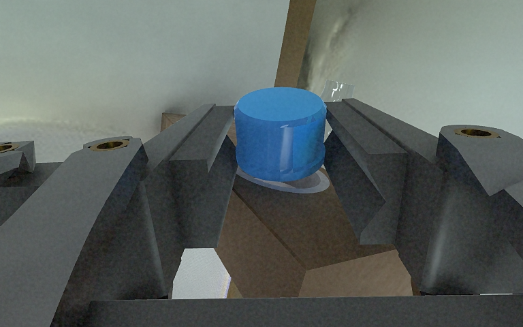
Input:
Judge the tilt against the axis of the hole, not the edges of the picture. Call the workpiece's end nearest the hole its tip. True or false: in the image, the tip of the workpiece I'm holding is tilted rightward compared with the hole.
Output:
True

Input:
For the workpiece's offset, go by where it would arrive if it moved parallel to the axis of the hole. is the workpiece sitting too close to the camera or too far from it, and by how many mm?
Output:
too close to the camera, 15 mm

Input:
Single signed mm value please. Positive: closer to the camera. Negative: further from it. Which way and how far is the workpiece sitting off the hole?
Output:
15

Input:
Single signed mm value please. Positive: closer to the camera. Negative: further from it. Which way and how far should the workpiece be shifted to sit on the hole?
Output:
-15

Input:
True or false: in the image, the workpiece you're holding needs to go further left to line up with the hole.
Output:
False

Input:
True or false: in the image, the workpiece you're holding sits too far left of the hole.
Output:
True

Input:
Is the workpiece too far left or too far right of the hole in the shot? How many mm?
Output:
Left, 1 mm

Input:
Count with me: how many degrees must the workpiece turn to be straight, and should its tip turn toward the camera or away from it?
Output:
18 degrees, toward the camera.
